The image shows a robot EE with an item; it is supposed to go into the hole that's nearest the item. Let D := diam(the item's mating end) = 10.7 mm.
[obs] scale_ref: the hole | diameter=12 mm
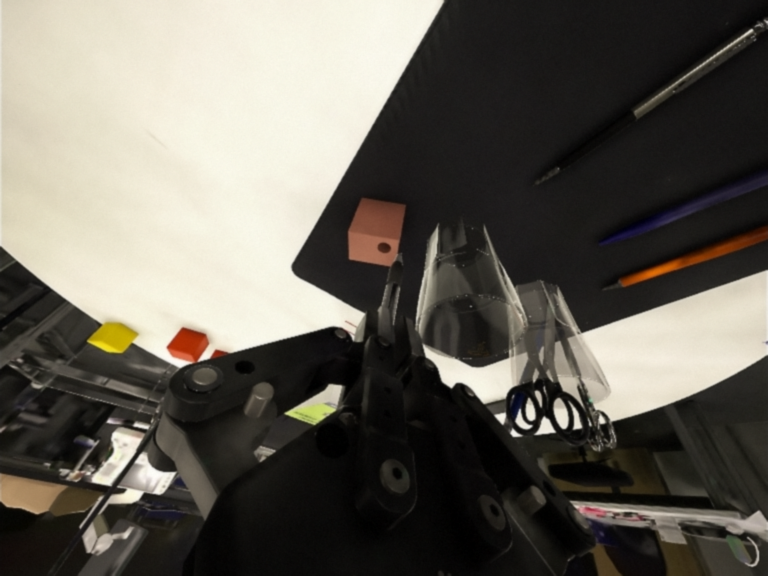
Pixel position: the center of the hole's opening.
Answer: (384, 247)
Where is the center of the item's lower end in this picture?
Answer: (399, 254)
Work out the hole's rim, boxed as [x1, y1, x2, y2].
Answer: [377, 242, 390, 253]
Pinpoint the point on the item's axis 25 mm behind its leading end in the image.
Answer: (395, 274)
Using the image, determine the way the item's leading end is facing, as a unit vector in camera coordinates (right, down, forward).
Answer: [0.16, -0.68, 0.72]
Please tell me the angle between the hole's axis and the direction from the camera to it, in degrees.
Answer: 41
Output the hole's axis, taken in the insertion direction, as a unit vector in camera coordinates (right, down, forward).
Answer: [0.16, -0.74, 0.65]
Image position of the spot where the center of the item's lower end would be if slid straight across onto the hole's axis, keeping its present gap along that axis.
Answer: (381, 260)
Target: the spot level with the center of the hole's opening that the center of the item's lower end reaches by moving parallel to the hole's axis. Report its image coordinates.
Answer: (401, 242)
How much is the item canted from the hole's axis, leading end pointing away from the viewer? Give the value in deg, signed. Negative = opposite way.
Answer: 5
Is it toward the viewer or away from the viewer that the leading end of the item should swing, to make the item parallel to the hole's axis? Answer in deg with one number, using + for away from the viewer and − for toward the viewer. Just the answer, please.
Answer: -5
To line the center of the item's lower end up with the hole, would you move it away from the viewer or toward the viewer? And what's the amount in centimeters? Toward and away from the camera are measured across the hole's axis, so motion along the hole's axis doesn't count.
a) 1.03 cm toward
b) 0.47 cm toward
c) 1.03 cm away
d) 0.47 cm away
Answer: c
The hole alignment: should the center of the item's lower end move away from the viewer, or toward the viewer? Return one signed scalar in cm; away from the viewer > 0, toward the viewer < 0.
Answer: 1.03
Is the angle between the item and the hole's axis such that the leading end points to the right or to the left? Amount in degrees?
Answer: 1° right
